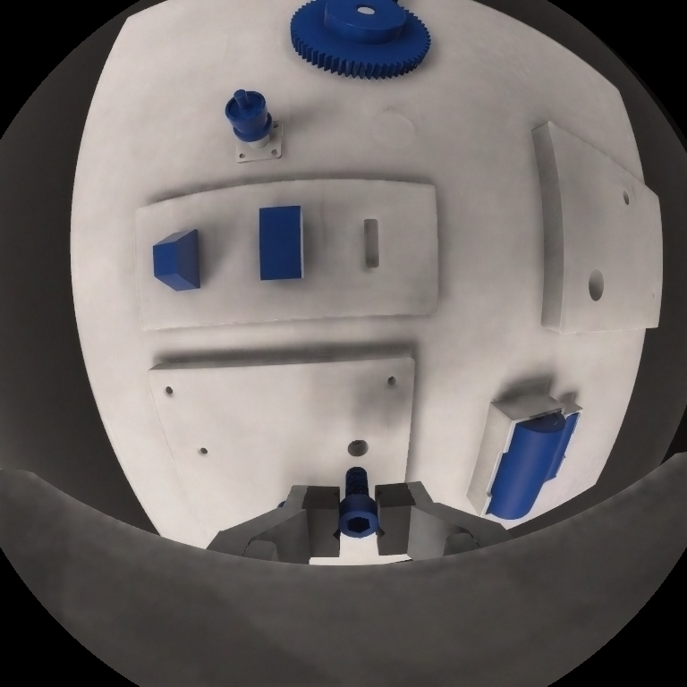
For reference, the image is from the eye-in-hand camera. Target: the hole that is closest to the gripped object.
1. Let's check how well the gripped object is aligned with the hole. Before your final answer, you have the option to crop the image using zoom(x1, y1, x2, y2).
zoom(270, 400, 420, 550)
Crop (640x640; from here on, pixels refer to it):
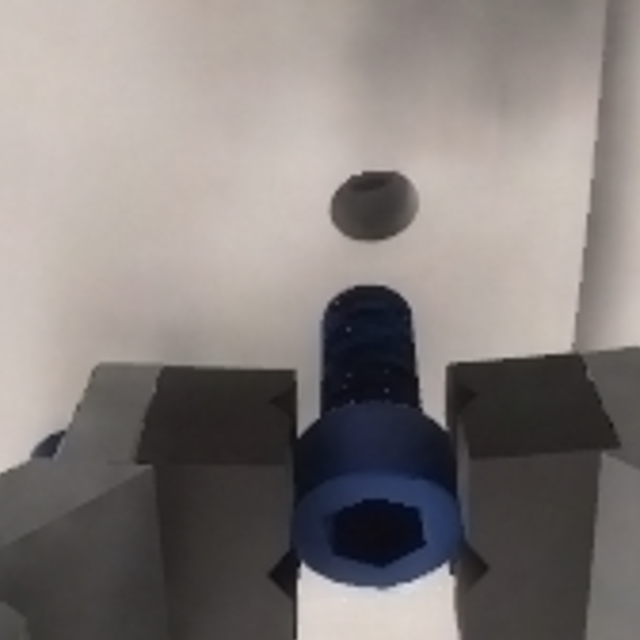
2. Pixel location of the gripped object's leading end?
(366, 317)
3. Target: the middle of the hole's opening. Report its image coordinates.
(375, 207)
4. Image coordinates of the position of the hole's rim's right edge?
(419, 196)
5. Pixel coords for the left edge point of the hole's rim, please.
(331, 216)
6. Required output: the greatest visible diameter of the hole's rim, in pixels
89 px
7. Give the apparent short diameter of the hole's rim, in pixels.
69 px
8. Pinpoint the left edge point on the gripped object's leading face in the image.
(322, 325)
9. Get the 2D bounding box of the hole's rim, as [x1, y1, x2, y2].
[331, 171, 419, 241]
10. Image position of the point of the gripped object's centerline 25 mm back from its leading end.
(375, 506)
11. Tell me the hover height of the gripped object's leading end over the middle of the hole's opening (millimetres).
15 mm
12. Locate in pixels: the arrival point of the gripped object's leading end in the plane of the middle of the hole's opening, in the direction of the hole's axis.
(345, 216)
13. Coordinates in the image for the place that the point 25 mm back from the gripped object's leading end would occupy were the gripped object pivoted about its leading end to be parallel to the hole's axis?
(413, 534)
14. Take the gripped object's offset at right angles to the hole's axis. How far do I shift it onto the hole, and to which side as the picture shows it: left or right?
3 mm to the right
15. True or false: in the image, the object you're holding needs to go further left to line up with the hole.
False
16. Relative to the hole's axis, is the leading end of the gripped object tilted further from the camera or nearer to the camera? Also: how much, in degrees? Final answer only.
further, 9°
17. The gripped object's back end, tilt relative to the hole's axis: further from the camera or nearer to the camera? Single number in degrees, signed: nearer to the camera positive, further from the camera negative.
9
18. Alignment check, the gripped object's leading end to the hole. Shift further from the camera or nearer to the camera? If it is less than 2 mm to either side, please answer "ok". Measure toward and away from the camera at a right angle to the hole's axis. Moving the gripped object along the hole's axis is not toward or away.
ok
